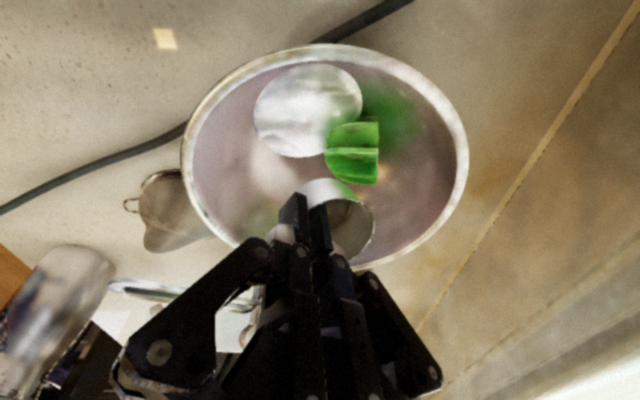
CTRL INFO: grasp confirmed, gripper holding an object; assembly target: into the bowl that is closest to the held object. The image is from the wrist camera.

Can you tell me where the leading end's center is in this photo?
[321, 206]
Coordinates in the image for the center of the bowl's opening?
[324, 198]
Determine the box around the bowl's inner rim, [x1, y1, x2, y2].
[190, 61, 457, 269]
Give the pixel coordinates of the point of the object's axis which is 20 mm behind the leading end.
[328, 223]
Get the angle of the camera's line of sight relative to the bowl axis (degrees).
42.0
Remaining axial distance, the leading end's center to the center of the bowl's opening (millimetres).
8 mm
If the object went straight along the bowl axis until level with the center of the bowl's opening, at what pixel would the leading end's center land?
[321, 198]
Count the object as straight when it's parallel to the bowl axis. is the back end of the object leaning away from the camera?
no
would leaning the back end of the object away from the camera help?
yes
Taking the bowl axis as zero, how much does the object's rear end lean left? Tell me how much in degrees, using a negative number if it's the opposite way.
-14.4
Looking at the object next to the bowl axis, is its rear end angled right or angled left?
right
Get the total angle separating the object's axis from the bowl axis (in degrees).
17.4
